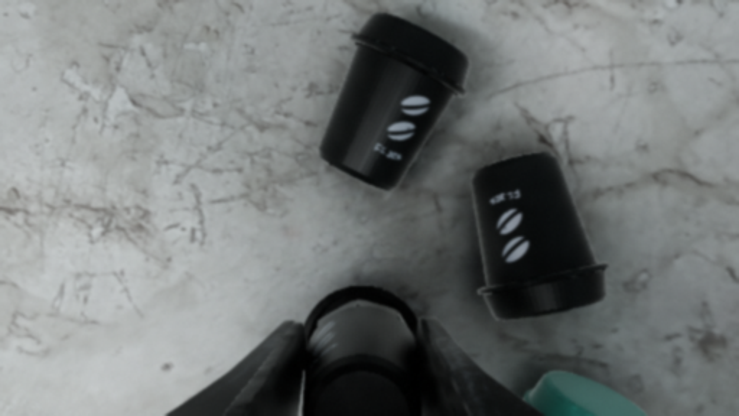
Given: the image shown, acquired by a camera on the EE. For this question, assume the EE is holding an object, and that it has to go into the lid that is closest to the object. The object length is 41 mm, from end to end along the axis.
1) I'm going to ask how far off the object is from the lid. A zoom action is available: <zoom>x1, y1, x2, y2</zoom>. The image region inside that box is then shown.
<zoom>220, 206, 430, 416</zoom>
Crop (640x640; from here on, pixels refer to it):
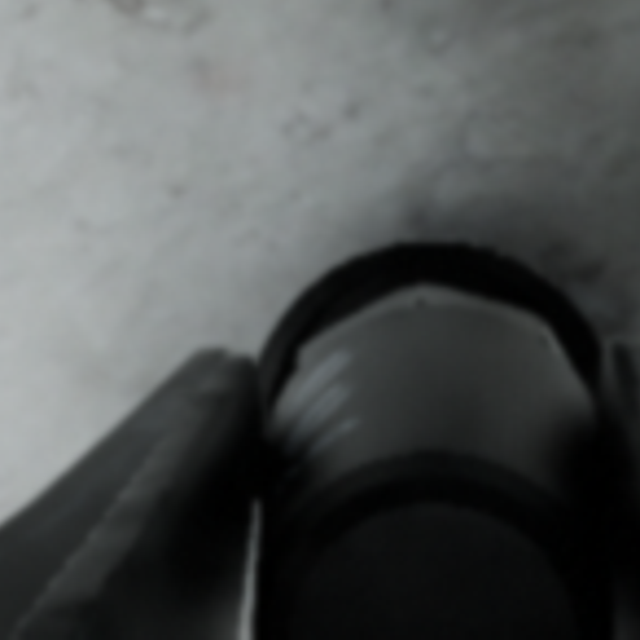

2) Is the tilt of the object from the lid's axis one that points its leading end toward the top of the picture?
Yes

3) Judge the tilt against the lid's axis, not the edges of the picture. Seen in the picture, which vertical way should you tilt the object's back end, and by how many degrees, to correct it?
Up, 5°

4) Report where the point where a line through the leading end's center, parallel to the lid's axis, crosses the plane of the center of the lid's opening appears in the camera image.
(436, 425)

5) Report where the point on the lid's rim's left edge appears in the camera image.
(265, 430)

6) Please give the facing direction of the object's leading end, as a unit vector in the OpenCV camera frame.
[-0.01, -0.08, 1.00]

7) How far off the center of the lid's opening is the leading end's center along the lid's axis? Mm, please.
Can't tell exactly from nearly end-on: probably 3 to 21 mm. A side view would help.

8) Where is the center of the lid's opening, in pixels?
(433, 430)

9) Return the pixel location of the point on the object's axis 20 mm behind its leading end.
(434, 527)

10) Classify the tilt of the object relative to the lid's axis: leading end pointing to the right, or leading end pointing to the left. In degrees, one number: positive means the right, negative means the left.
0

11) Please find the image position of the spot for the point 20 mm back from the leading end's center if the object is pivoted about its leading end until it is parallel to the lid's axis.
(434, 508)

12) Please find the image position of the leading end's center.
(436, 445)
